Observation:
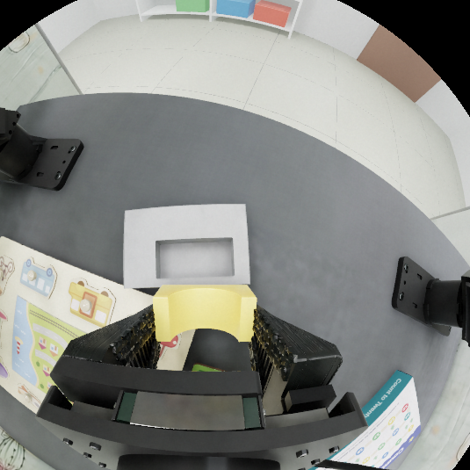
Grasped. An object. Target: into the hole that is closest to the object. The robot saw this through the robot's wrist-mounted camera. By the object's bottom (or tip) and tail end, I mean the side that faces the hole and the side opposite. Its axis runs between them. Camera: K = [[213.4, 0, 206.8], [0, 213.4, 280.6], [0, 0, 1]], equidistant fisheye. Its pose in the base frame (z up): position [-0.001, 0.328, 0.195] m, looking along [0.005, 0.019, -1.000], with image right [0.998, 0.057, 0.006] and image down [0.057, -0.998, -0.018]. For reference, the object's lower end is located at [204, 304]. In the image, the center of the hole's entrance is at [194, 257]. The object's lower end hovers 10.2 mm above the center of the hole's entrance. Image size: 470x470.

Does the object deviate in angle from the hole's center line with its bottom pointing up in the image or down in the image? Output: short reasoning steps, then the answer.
Bottom at [204, 304]
20 mm back along its center line: [204, 315]
If it were straight, that would be at [204, 307]
The difference has a component of 8.3 px down in the image
At about 1.66 px/mm, that's 8.3 / 1.66 = 5.0 mm
Its tail end leans asin(5.0 / 20) = 14° that way, so its bottom points up in the image
=> Up
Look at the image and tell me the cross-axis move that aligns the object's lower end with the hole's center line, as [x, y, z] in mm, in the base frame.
[-9.6, 33.1, 0.0]
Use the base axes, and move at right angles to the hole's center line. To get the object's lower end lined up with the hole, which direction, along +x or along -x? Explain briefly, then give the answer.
Move right ≈ -7.7 mm, along [1.00, 0.06, 0.00]
Move down in the image ≈ -33.6 mm, along [0.06, -1.00, 0.00]
x: -7.7 × 1.0 + -33.6 × 0.06 = -9.7 mm
=> -x
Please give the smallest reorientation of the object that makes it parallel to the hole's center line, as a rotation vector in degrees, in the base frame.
[-15, -1, 0]
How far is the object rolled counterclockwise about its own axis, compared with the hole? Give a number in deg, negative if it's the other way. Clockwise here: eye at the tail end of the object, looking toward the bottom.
-2
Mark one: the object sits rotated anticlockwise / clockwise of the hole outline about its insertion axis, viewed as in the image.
clockwise
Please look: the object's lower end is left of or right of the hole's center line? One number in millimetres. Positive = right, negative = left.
7.7
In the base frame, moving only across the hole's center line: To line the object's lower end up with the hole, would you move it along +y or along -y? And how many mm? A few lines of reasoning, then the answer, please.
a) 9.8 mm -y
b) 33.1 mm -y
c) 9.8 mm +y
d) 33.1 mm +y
Move right ≈ -7.7 mm, along [1.00, 0.06, 0.00]
Move down in the image ≈ -33.6 mm, along [0.06, -1.00, 0.00]
y: -7.7 × 0.06 + -33.6 × -1.0 = 33.1 mm
=> d
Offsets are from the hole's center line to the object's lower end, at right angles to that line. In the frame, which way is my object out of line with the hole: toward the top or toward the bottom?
bottom
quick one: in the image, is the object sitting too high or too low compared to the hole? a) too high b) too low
b
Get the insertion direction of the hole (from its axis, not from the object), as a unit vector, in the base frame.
[0.00, 0.00, -1.00]
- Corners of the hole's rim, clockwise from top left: [155, 240], [232, 237], [234, 276], [156, 279]
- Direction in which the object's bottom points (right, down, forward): [-0.01, -0.23, 0.97]
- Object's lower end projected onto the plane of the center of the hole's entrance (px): [204, 303]
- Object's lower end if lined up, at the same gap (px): [193, 255]
